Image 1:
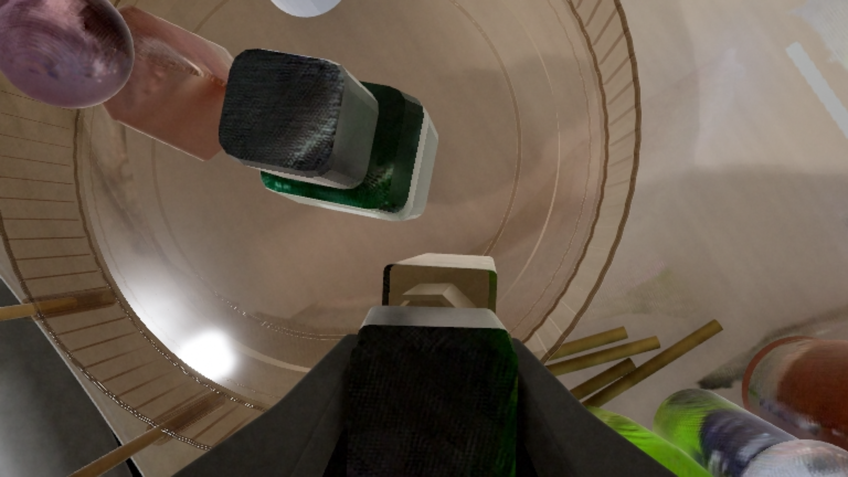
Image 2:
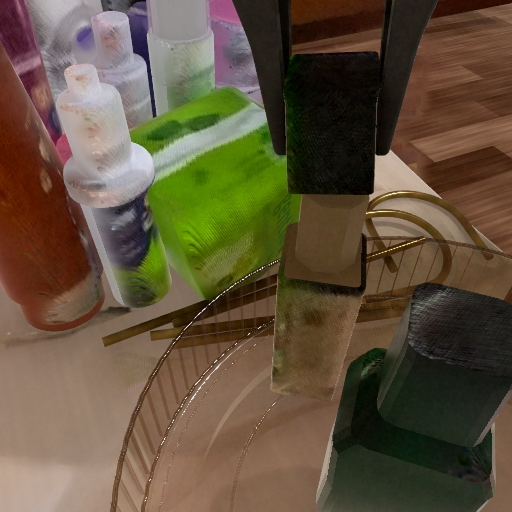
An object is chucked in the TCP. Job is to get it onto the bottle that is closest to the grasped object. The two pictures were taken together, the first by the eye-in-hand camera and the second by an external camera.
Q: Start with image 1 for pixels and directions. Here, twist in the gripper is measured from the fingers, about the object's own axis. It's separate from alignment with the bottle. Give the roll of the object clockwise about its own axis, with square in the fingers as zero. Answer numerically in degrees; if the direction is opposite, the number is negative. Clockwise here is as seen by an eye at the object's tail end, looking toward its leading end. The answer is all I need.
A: 0
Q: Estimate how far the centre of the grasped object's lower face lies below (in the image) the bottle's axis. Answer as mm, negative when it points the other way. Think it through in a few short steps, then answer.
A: Leading end at (429, 378), bottle at (423, 343)
Gap along the axis ≈ 3.7 mm
Pushed straight on, it lands at (431, 374)
Its miss has a component of 30.7 px toward the bottom of the picture
Scale that way ≈ 4.46 px/mm
Offset = 30.7 / 4.46 = 6.9 mm
Answer: 6.9
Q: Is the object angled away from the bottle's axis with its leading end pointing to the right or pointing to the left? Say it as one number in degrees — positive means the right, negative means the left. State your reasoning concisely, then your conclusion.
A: Leading end at (429, 378)
30 mm back along its center line: (431, 421)
If it were straight, that would be at (408, 423)
The difference has a component of 22.9 px to the right
At about 6.01 px/mm, that's 22.9 / 6.01 = 3.8 mm
Its tail end leans asin(3.8 / 30) = 7° that way, so its leading end points to the left
Answer: -7
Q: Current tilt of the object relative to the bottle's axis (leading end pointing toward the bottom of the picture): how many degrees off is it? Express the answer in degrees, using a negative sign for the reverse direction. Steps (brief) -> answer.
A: Leading end at (429, 378)
30 mm back along its center line: (431, 421)
If it were straight, that would be at (408, 423)
The difference has a component of 2.4 px toward the top of the picture
At about 6.05 px/mm, that's 2.4 / 6.05 = 0.4 mm
Its tail end leans asin(0.4 / 30) = 1° that way, so its leading end points toward the bottom of the picture
Answer: 1
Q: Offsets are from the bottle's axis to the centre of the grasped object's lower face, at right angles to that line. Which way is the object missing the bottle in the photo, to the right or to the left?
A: It's missing it to the right.
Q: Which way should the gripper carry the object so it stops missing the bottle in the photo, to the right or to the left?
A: It should carry it to the left.
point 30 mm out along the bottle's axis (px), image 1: (401, 376)
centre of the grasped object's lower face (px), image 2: (331, 166)
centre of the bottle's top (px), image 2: (335, 187)
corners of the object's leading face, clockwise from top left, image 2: (295, 141), (372, 141), (374, 195), (286, 194)
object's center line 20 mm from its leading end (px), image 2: (332, 112)
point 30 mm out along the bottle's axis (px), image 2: (350, 104)
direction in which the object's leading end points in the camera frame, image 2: [0.10, 0.71, 0.70]
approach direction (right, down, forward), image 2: [-0.03, 0.71, 0.70]
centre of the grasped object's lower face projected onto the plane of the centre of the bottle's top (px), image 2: (330, 175)
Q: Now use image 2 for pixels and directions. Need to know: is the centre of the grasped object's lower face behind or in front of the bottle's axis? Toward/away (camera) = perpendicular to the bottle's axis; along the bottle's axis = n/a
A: behind
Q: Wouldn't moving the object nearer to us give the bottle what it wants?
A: Yes
